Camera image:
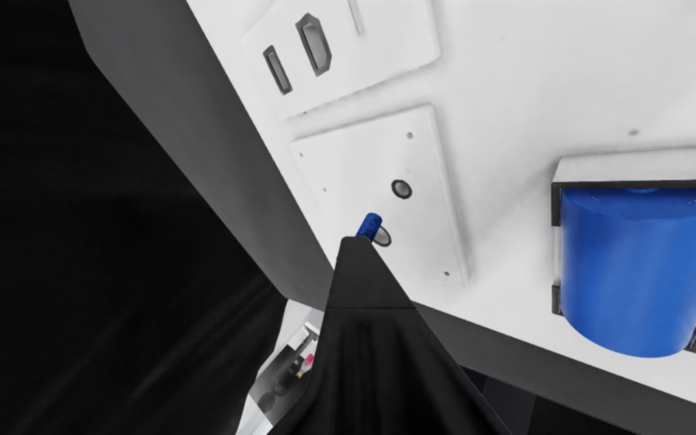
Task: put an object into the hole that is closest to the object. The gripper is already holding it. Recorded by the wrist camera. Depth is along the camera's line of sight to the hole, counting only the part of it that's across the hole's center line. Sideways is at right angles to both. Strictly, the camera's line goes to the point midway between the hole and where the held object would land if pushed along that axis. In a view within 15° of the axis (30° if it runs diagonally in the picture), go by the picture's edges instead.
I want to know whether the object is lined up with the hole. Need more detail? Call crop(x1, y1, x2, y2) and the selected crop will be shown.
crop(330, 150, 430, 250)
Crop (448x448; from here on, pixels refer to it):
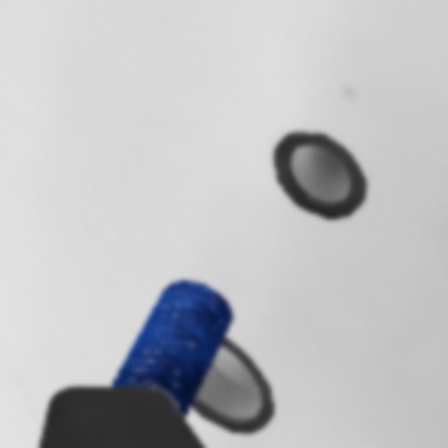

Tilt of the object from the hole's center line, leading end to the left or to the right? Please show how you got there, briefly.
Leading end at (198,304)
10 mm back along its center line: (161,372)
If it were straight, that would be at (143,360)
The difference has a component of 21.0 px to the right
At about 9.69 px/mm, that's 21.0 / 9.69 = 2.2 mm
Its tail end leans asin(2.2 / 10) = 13° that way, so its leading end points to the left
=> Left

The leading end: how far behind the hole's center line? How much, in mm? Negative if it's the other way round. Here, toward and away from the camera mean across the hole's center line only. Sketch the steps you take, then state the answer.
Leading end at (198,304), hole at (318,176)
Gap along the axis ≈ 29.2 mm
Pushed straight in, it lands at (332,167)
Its miss has a component of 16.2 px toward the viewer
Scale that way ≈ 5.95 px/mm
Offset = 16.2 / 5.95 = 2.7 mm
=> -2.7
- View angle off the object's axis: 52 degrees
